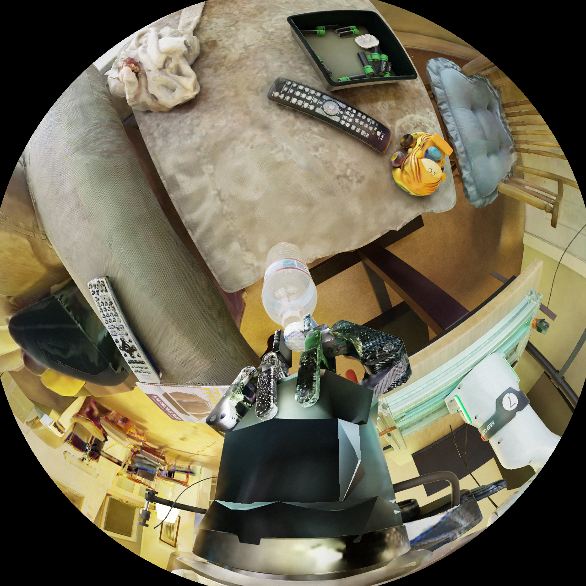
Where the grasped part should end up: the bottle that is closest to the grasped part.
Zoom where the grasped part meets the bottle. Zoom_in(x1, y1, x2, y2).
zoom_in(250, 290, 350, 390)
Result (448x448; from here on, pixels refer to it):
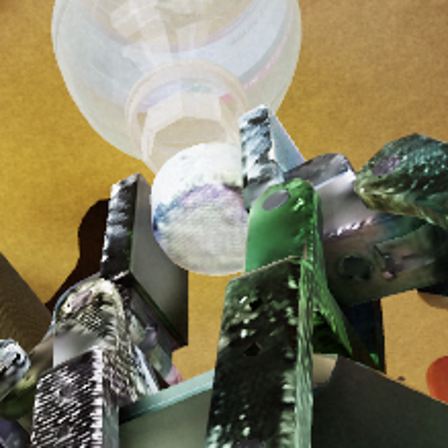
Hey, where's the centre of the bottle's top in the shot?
x=192, y=150
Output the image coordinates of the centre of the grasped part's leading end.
x=216, y=197
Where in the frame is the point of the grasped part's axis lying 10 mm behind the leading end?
x=218, y=225
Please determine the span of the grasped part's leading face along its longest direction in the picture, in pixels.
130
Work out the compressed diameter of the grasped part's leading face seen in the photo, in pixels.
106
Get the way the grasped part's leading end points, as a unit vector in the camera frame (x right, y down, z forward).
[-0.02, -0.39, 0.92]
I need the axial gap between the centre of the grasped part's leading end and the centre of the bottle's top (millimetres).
11.8
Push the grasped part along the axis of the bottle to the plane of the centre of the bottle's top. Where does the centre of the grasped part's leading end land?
x=210, y=162
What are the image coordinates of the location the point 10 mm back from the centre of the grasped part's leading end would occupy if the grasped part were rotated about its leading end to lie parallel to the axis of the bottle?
x=221, y=229
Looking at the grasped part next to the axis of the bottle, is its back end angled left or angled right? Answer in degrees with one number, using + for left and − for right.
2
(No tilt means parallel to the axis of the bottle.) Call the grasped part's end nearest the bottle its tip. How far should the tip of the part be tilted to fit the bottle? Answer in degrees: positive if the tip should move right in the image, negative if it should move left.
-2°
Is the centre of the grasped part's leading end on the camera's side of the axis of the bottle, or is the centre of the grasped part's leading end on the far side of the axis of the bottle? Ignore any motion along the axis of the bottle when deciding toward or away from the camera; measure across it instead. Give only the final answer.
Far side
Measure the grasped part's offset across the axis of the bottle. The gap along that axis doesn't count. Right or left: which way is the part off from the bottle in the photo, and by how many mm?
Right, 3.6 mm
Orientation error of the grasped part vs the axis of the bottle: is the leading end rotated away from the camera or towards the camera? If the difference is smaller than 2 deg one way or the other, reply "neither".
Away
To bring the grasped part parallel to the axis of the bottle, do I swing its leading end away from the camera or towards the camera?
Towards
